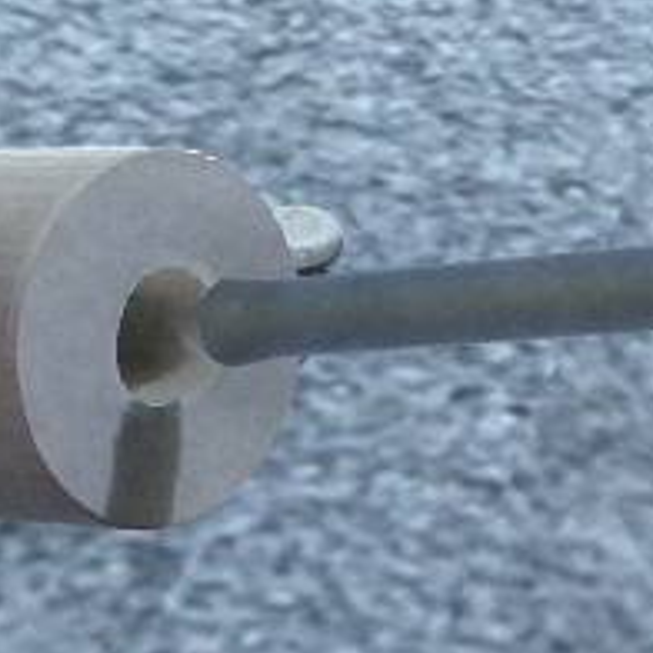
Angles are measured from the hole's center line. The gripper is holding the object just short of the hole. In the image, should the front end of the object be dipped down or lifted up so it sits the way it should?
up
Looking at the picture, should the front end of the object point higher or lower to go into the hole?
higher
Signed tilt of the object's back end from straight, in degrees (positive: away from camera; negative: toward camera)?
-2°
